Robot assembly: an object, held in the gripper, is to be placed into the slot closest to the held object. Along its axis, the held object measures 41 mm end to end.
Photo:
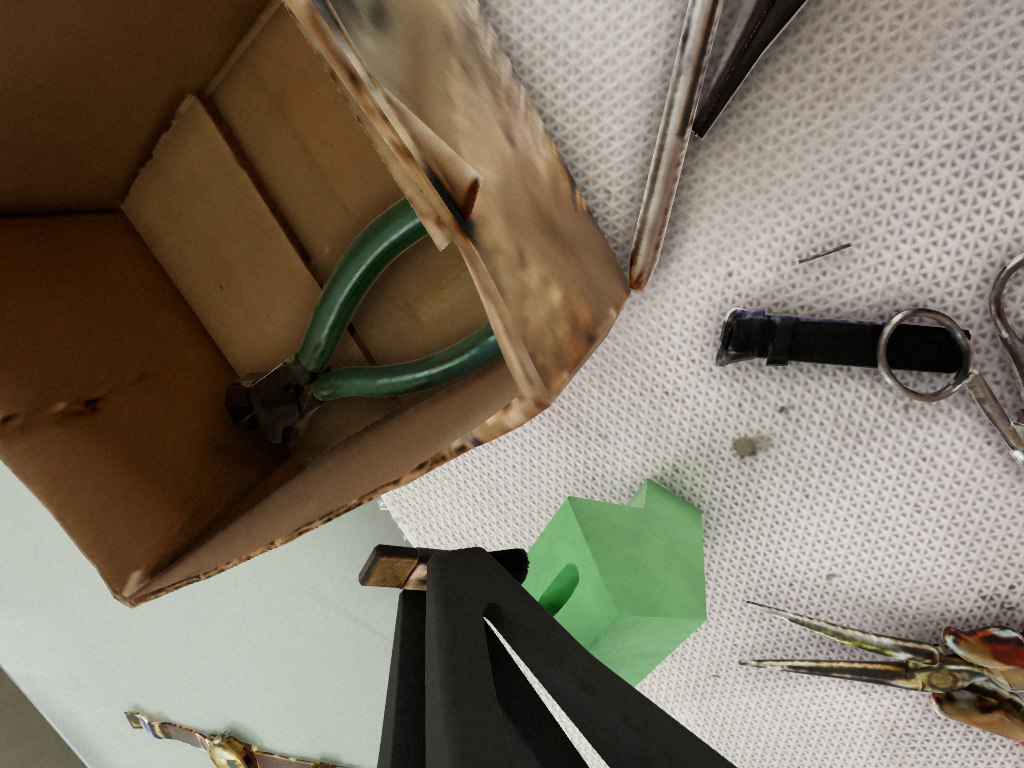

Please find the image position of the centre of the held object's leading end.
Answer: (521, 577)

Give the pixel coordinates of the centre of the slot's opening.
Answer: (557, 593)

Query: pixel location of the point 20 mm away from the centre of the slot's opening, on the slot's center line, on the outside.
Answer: (494, 589)

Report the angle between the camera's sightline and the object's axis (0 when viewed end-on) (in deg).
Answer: 56

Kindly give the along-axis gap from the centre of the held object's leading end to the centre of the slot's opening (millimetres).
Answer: 16.3

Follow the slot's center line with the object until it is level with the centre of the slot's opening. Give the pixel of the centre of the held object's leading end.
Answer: (572, 581)

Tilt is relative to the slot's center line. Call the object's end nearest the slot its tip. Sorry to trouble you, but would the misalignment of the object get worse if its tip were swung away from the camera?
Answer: Yes

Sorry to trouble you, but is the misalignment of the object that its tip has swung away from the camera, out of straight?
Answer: Yes

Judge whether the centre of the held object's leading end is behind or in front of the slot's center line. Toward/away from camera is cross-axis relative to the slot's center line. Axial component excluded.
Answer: in front

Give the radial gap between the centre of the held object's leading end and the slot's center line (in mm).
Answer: 7.8
